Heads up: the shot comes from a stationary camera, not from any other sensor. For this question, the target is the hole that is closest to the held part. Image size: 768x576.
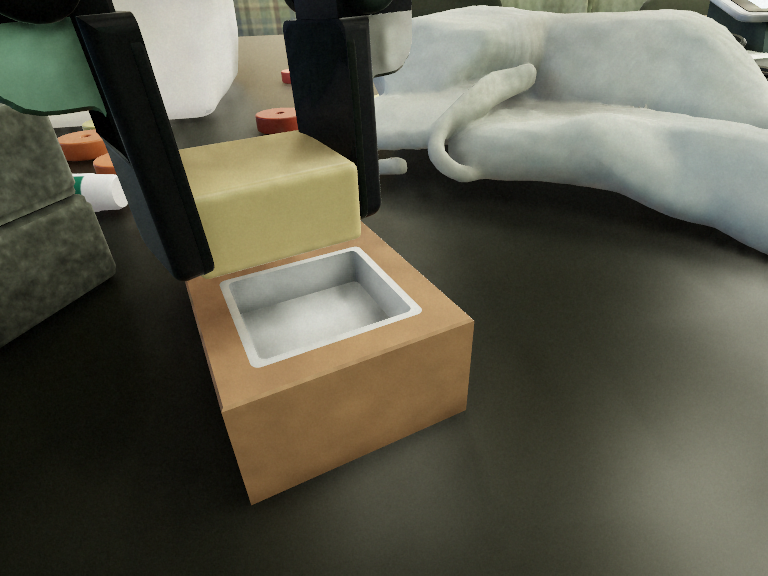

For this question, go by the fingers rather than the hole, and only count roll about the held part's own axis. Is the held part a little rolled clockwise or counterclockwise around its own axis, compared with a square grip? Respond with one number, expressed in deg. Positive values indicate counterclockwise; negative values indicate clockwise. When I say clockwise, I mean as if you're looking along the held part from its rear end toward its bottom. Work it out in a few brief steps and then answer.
Across its bottom, its midline runs from [188, 249] to [334, 213]
Square in the fingers, that would run from [191, 254] to [329, 210]
So it's rolled about 9° clockwise
Final answer: -9
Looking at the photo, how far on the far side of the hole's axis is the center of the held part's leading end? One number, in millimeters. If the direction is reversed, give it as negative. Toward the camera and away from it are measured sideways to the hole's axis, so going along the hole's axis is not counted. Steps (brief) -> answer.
Bottom at [266, 230], hole at [315, 296]
Gap along the axis ≈ 15.3 mm
Pushed straight in, it lands at [277, 290]
Its miss has a component of 11.9 px away from the camera
Scale that way ≈ 2.35 px/mm
Offset = 11.9 / 2.35 = 5.1 mm
Final answer: 5.1
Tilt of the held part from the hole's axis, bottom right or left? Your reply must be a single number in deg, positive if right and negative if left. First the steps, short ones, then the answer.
Bottom at [266, 230]
10 mm back along its center line: [257, 186]
If it were straight, that would be at [257, 185]
The difference has a component of 0.0 px left
At about 5.06 px/mm, that's 0.0 / 5.06 = 0.0 mm
Its rear end leans asin(0.0 / 10) = 0° that way
Final answer: 0
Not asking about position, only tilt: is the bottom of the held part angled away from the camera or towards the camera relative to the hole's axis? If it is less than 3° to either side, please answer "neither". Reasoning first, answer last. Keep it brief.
If it were straight, the held part would be seen about 65° from end-on
It's seen about 65° from end-on
Its rear end leans 65 - 65 = 0°
Final answer: neither
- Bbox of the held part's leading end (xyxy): [177, 192, 364, 284]
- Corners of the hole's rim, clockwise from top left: [227, 283], [354, 249], [413, 310], [260, 361]
